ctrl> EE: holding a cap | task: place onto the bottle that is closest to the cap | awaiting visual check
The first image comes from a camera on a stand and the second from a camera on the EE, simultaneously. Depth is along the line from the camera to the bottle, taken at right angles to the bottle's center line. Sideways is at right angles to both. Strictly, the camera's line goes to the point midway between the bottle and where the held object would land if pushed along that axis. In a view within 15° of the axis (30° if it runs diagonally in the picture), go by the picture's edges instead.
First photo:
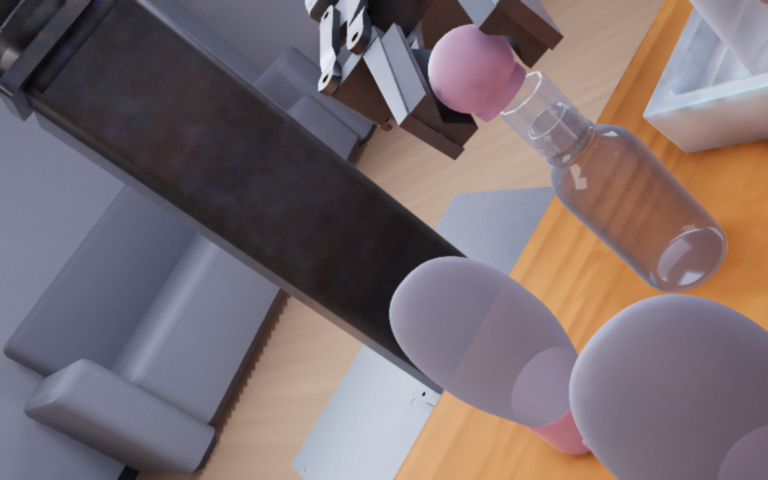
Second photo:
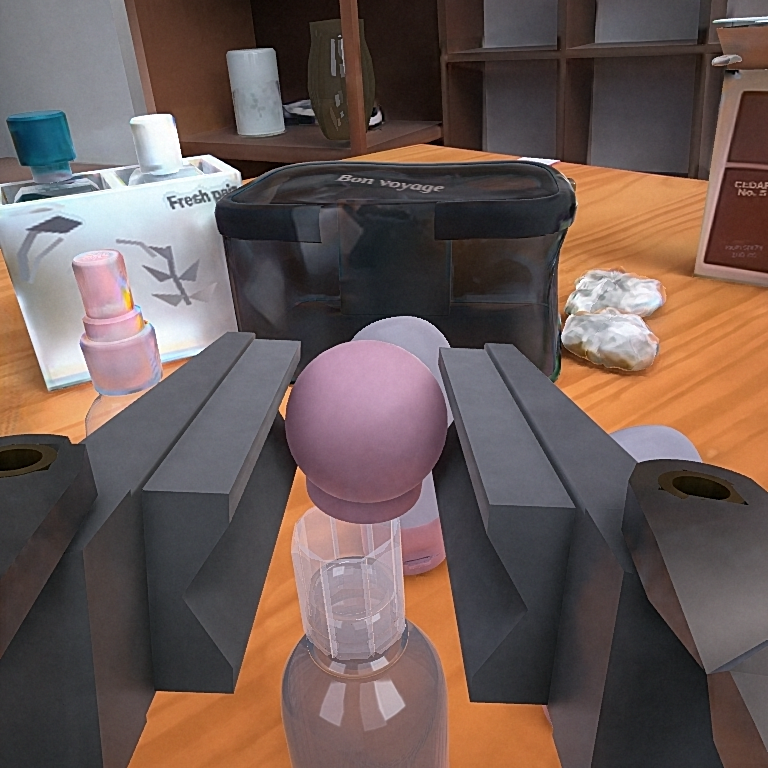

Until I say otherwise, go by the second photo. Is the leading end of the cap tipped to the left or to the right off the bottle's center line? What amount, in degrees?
left, 6°
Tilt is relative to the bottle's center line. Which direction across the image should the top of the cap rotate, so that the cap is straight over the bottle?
Left
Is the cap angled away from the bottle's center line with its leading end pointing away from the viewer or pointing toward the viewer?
away
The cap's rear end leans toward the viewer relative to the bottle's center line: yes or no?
yes
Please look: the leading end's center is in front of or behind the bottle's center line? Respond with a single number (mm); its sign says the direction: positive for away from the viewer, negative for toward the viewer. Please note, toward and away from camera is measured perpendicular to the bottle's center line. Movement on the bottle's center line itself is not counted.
4.7
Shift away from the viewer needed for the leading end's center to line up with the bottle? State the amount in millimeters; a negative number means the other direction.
-4.7
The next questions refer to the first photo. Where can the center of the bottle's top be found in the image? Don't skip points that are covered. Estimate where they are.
x=520, y=93
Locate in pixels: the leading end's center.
x=504, y=96
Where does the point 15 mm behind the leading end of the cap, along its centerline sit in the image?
x=466, y=65
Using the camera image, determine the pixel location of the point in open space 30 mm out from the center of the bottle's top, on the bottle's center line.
x=452, y=25
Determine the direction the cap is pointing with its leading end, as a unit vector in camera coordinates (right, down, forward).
[0.80, 0.54, 0.25]
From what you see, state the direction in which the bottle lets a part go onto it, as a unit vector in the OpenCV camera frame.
[0.74, 0.57, 0.37]
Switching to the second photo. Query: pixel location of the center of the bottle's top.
x=345, y=527
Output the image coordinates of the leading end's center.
x=364, y=483
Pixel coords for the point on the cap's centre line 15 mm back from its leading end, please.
x=367, y=410
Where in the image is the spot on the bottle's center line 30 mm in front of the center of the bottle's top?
x=327, y=364
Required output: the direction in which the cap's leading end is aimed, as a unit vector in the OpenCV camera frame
[-0.05, 0.84, 0.54]
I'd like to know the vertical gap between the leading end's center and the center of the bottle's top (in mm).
4.9 mm
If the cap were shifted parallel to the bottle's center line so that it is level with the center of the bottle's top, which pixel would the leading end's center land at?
x=366, y=507
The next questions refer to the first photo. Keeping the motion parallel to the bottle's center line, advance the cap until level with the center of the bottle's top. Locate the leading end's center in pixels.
x=515, y=106
